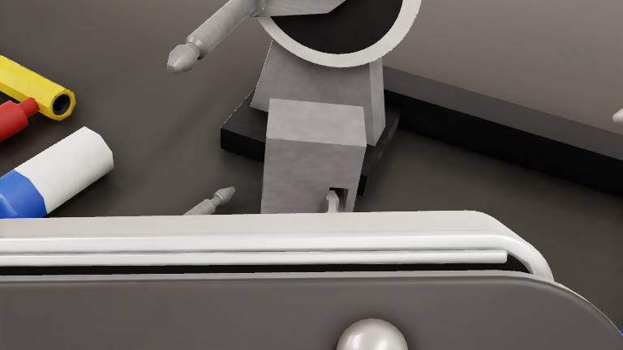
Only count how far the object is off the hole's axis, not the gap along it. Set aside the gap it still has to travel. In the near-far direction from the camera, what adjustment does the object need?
Move it farther from the camera.
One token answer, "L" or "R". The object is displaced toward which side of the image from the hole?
L
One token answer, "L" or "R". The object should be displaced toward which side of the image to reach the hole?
R
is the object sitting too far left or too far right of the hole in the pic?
too far left
